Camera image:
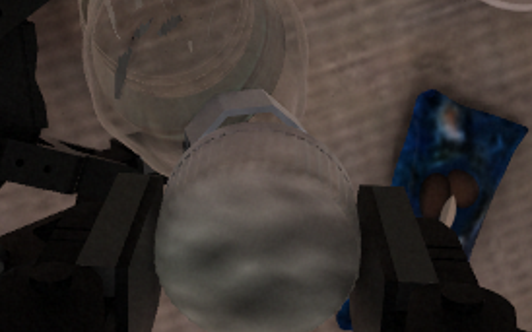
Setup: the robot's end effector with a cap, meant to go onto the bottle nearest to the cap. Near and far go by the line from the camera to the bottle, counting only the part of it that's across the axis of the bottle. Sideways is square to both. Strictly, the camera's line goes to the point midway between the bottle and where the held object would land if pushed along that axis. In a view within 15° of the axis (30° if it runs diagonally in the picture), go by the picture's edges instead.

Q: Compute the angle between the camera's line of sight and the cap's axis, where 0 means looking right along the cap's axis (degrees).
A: 28°
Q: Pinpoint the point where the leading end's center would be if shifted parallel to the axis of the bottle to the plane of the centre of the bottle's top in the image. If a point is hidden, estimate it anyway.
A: (223, 136)
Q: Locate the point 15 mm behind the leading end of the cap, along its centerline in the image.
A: (256, 254)
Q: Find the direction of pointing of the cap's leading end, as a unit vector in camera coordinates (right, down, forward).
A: [0.05, -0.43, 0.90]
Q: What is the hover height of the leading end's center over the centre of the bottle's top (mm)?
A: 40.8 mm
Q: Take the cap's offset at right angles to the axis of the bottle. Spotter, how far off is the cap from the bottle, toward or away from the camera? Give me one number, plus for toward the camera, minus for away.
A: +8.3 mm
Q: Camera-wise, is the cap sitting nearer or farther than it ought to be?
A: nearer
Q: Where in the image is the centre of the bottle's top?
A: (252, 164)
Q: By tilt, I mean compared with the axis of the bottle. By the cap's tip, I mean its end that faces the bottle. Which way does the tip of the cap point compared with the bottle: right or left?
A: Right
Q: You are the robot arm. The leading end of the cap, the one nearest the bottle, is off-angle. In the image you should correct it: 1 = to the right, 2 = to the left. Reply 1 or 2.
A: 2
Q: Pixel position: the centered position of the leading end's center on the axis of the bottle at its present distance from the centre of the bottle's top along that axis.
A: (294, 241)
